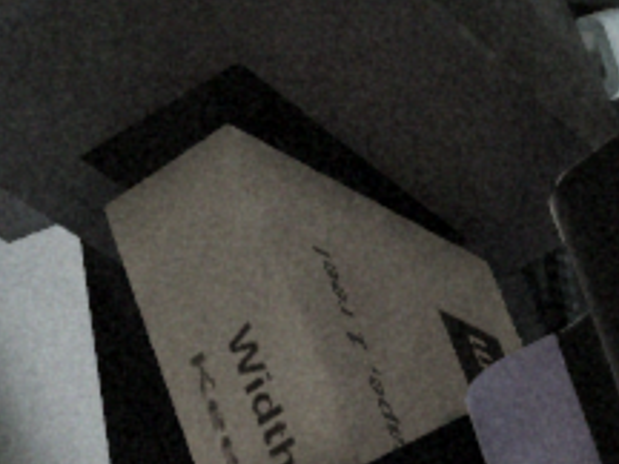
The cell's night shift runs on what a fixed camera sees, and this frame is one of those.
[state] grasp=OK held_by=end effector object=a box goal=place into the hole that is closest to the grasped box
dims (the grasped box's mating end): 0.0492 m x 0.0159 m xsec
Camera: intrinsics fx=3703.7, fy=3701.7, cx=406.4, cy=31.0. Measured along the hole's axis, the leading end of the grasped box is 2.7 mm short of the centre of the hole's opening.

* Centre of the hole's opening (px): (284, 201)
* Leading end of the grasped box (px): (303, 233)
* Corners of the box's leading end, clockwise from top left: (101, 206), (227, 120), (487, 258), (370, 334)
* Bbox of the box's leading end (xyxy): [101, 120, 487, 334]
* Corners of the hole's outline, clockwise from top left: (78, 157), (237, 61), (470, 241), (325, 325)
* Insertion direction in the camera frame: [-0.32, -0.78, 0.54]
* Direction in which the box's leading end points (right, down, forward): [-0.33, -0.78, 0.53]
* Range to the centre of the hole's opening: 37.5 cm
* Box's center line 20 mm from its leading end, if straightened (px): (366, 397)
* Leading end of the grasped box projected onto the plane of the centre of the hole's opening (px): (295, 212)
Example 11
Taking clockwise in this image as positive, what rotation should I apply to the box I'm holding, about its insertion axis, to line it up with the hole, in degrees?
+6°
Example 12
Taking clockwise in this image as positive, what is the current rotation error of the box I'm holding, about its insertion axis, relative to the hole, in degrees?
-6°
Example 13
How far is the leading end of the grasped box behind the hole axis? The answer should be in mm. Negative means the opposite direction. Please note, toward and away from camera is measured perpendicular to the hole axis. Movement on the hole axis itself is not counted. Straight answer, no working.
2.8
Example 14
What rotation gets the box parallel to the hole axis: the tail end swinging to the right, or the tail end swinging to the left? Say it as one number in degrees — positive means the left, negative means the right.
0
